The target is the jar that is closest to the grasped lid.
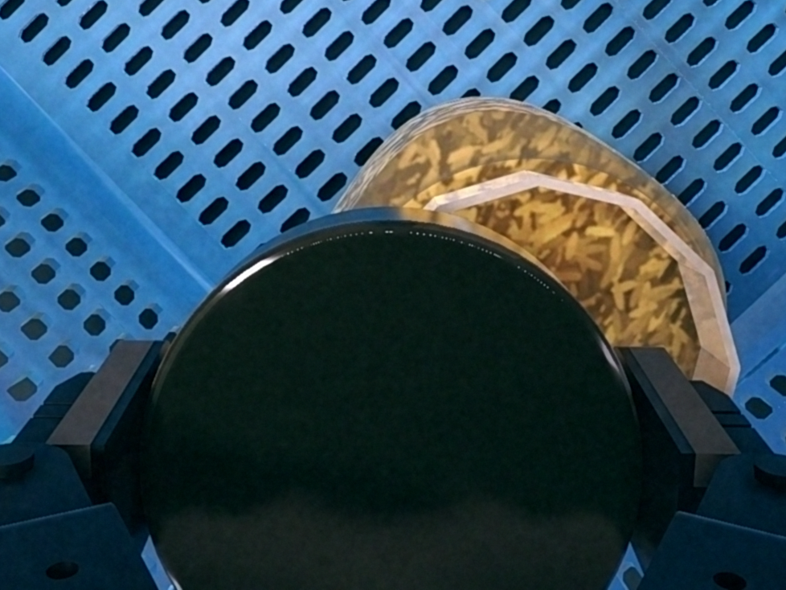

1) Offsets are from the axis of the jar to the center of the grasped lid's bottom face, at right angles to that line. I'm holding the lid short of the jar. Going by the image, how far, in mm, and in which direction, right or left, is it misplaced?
23 mm, left
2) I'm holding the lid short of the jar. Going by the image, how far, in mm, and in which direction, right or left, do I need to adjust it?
23 mm, right
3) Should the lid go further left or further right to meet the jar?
right
